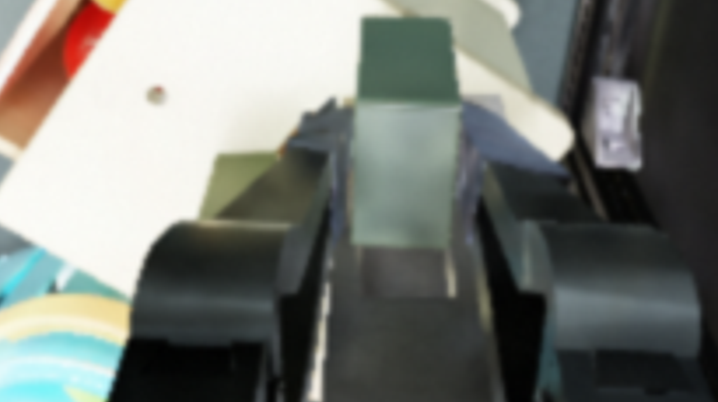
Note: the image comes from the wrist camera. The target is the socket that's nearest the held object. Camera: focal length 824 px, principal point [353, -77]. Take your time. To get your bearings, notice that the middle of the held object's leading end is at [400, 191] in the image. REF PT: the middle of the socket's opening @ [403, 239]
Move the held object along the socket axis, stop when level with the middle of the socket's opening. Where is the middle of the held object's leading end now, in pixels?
[401, 258]
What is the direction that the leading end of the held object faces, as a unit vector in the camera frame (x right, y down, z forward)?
[-0.02, 0.93, 0.38]
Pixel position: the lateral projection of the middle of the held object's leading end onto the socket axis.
[402, 174]
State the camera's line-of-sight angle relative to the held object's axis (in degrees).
50°
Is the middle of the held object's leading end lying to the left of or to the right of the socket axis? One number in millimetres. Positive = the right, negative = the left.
-0.6
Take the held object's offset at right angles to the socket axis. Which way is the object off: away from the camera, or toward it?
toward
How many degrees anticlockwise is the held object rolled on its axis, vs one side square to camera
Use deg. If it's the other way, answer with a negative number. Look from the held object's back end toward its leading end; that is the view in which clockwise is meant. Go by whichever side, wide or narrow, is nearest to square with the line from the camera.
2
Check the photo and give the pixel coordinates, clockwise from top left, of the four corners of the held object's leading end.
[358, 140], [441, 144], [450, 253], [351, 248]
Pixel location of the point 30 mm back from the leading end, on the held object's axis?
[405, 82]
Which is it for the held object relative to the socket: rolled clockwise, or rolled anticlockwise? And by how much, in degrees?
Clockwise, 1°
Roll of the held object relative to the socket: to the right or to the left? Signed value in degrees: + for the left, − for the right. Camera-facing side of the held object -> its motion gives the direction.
1
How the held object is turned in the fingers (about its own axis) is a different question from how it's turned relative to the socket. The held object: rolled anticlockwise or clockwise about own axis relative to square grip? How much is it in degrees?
Clockwise, 1°
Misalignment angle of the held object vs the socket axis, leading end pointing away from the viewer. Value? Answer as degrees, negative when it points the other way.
4
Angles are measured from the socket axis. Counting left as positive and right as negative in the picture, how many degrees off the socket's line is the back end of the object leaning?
-3°
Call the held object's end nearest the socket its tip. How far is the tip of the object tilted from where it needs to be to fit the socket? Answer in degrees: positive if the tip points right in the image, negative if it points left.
-3°
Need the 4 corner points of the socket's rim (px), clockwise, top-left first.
[358, 191], [444, 190], [457, 296], [355, 297]
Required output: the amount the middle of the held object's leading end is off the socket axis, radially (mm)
6.9 mm
